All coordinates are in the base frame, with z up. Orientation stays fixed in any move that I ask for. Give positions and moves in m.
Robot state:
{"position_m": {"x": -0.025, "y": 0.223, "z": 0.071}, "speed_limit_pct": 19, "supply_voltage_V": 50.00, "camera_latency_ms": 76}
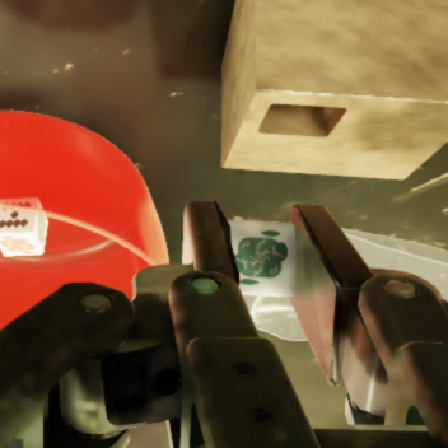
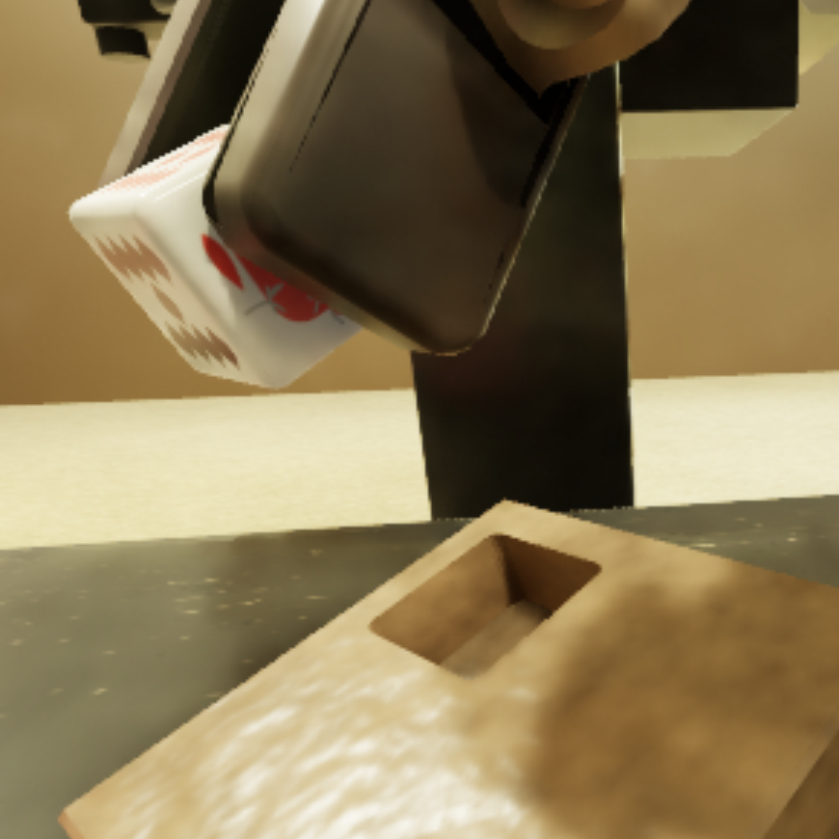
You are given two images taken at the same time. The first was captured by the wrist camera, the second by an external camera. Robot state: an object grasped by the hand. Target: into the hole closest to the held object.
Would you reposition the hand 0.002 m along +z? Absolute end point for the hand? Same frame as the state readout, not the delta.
{"x": -0.025, "y": 0.223, "z": 0.073}
